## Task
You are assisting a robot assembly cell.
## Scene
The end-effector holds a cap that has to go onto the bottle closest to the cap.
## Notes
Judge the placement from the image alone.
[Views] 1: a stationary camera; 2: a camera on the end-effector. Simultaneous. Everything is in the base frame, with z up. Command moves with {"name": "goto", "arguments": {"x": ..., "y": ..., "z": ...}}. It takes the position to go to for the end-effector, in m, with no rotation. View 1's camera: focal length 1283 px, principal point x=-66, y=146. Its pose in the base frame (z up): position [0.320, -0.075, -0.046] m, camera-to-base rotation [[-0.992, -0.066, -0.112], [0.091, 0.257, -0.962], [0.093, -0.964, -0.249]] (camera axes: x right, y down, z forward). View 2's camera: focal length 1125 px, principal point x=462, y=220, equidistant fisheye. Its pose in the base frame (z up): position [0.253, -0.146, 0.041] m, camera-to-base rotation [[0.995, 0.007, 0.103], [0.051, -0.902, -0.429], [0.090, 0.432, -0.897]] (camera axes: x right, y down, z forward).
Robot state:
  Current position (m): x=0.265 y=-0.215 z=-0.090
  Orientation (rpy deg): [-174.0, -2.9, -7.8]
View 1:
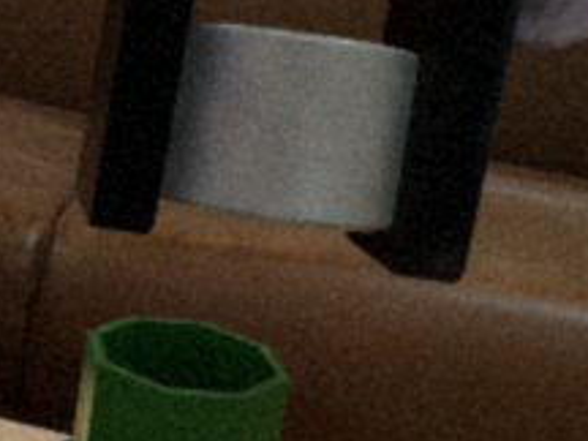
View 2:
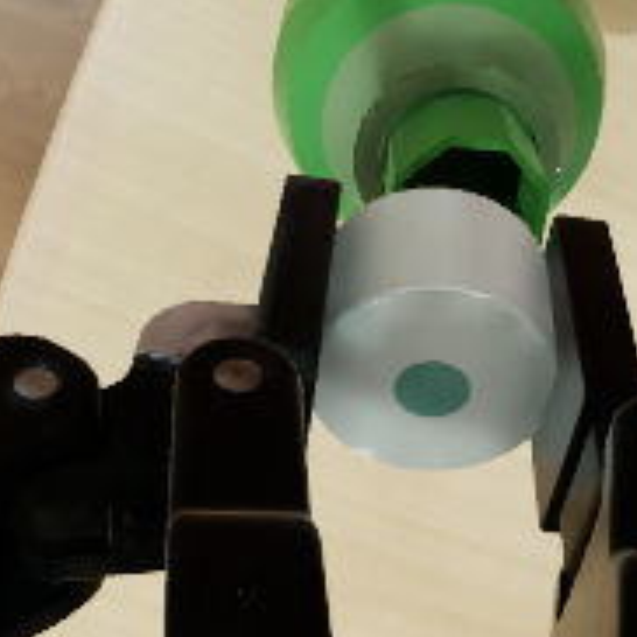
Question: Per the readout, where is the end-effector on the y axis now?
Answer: -0.215 m
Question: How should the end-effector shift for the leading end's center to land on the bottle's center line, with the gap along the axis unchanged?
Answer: {"name": "goto", "arguments": {"x": 0.272, "y": -0.214, "z": -0.090}}
